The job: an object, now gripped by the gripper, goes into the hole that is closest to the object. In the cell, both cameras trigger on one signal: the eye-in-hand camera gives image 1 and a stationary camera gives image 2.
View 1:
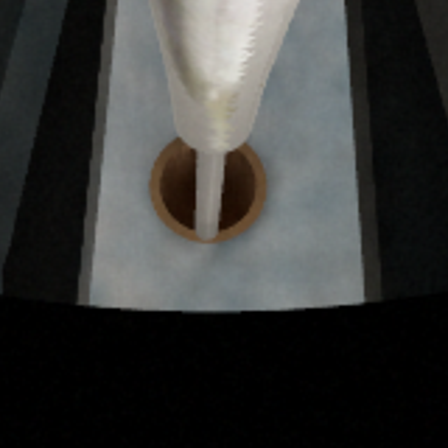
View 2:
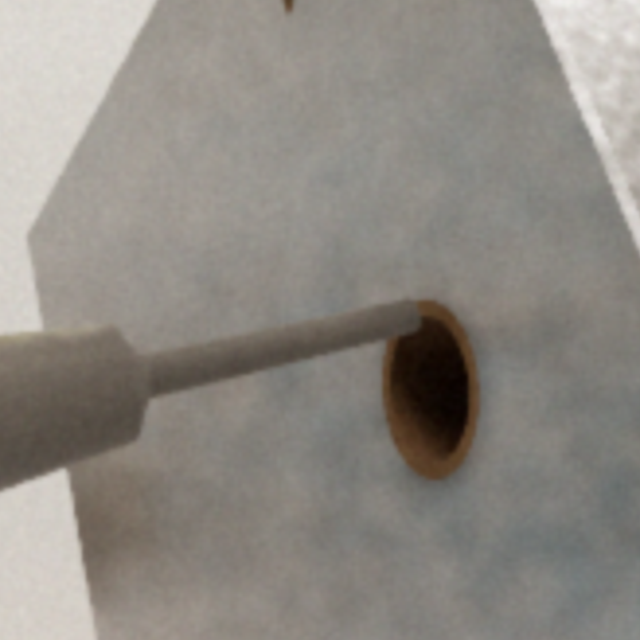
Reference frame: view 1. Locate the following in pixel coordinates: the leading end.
(206, 229)
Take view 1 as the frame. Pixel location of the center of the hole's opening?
(208, 185)
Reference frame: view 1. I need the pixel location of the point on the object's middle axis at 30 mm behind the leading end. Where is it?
(218, 35)
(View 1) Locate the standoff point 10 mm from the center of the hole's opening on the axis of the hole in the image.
(210, 145)
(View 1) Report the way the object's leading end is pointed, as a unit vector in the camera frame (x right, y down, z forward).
[-0.04, 0.67, 0.74]
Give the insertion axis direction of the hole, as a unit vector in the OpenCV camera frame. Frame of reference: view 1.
[-0.03, 0.52, 0.86]
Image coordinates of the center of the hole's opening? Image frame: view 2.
(428, 388)
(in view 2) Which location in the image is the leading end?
(412, 315)
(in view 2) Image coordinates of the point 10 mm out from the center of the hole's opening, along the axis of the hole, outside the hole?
(279, 397)
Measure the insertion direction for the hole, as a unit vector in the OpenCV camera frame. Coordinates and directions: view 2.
[0.86, 0.05, 0.50]
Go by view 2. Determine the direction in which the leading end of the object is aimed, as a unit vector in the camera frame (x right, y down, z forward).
[0.88, -0.13, 0.45]
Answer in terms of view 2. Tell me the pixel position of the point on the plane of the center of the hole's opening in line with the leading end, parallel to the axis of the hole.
(443, 314)
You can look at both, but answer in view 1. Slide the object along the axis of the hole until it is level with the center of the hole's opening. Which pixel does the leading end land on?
(205, 237)
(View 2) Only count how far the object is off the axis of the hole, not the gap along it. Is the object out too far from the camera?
No
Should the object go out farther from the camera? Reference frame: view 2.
Yes
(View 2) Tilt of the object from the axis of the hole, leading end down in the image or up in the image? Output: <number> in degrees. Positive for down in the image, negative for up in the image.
-10
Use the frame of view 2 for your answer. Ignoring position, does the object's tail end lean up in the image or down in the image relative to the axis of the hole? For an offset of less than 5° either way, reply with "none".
Down
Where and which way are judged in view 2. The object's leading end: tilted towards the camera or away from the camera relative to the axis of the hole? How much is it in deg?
Towards, 5°
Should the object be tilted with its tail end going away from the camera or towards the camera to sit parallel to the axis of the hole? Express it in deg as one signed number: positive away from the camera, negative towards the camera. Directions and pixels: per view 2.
-5
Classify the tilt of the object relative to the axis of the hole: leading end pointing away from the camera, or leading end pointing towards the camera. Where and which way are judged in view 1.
Towards
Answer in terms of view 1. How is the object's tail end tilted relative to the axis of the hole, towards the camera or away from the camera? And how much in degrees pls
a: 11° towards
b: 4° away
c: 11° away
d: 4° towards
c
